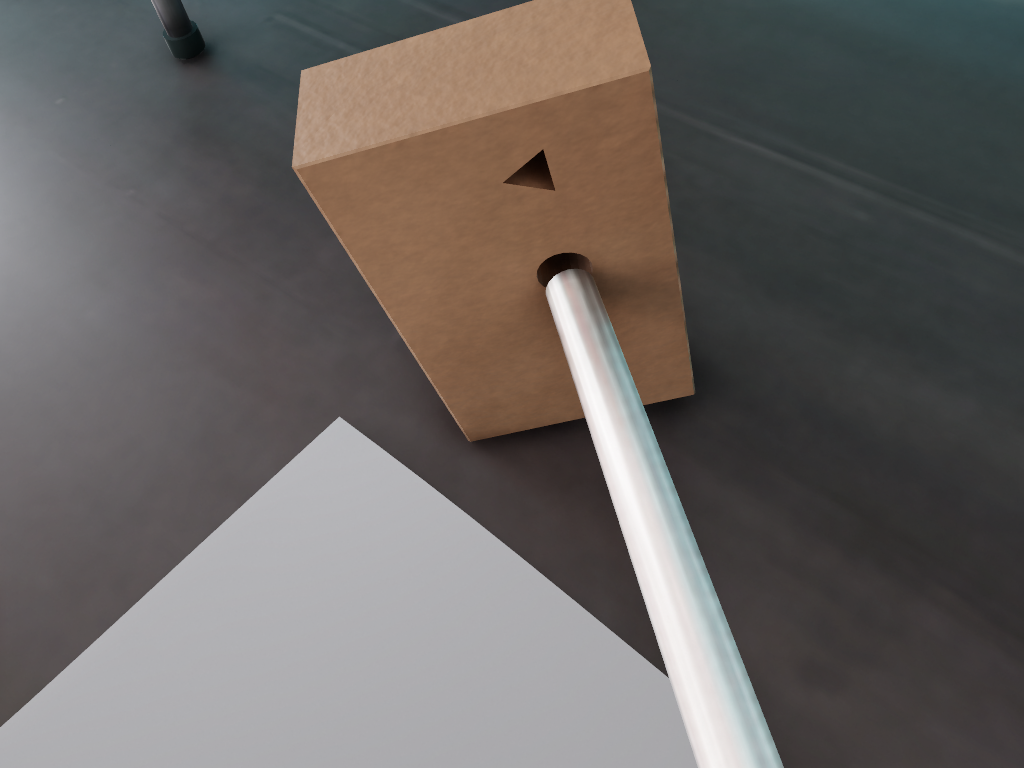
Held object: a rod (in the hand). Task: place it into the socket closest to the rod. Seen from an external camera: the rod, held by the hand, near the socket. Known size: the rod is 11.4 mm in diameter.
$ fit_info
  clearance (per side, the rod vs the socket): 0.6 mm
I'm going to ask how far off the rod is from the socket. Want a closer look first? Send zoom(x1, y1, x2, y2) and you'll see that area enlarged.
zoom(470, 260, 730, 520)
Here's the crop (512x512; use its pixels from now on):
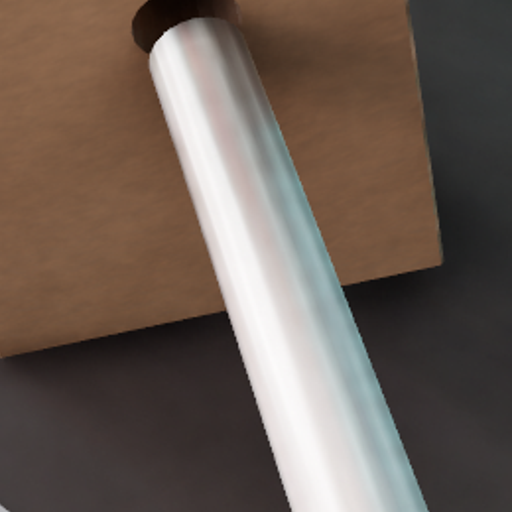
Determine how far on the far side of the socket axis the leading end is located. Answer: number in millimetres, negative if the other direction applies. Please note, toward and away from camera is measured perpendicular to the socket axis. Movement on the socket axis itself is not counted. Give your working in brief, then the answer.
Leading end at [197, 55], socket at [186, 24]
Gap along the axis ≈ 1.4 mm
Pushed straight in, it lands at [195, 46]
Its miss has a component of 23.3 px away from the camera
Scale that way ≈ 5.73 px/mm
Offset = 23.3 / 5.73 = 4.1 mm
Answer: 4.1
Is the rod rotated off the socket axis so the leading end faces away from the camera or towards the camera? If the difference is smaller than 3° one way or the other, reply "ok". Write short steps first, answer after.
If it were straight, the rod would be seen about 50° from end-on
It's seen about 44° from end-on
Its back end leans 50 - 44 = 6° towards the camera, so its leading end points away from the camera
Answer: Away
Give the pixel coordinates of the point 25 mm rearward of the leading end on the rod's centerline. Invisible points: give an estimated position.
[252, 211]
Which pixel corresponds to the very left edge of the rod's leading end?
[148, 68]
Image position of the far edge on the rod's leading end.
[203, 90]
